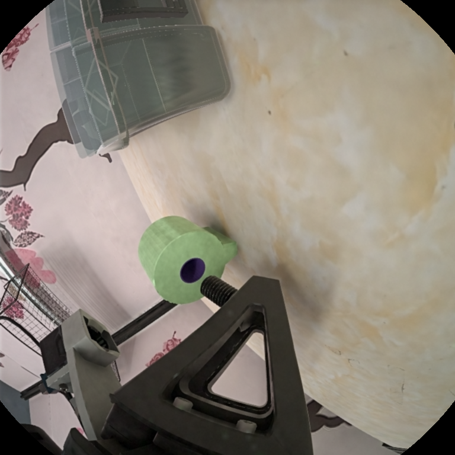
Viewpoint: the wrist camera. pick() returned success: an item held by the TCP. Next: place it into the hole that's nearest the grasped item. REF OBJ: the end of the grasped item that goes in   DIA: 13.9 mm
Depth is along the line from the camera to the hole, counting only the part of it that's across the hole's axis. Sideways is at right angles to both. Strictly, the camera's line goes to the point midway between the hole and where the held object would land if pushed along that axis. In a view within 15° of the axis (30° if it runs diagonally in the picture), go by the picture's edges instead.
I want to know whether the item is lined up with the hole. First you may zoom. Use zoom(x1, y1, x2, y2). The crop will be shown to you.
zoom(120, 230, 250, 360)
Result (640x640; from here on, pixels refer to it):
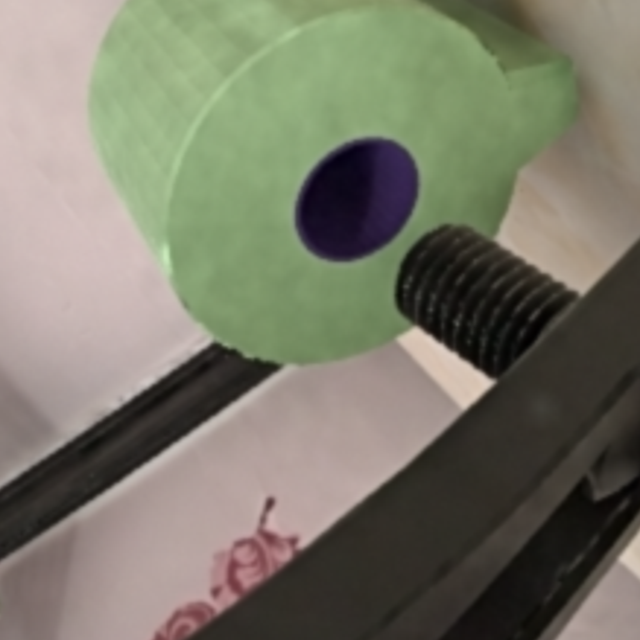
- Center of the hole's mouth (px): (358, 201)
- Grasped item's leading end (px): (428, 268)
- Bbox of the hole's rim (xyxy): [300, 143, 413, 256]
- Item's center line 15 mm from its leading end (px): (522, 330)
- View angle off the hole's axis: 41°
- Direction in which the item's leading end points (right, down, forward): [-0.76, -0.33, 0.57]
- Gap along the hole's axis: 12.3 mm
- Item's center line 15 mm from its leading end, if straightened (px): (501, 334)
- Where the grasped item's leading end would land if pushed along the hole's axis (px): (378, 221)
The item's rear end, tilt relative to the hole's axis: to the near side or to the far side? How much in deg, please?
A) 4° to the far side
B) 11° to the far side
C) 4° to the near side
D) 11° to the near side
B
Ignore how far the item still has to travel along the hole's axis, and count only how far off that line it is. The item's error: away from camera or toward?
Away from the camera.
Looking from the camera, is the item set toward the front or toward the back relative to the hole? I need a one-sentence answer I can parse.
It is set toward the back.
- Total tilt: 13°
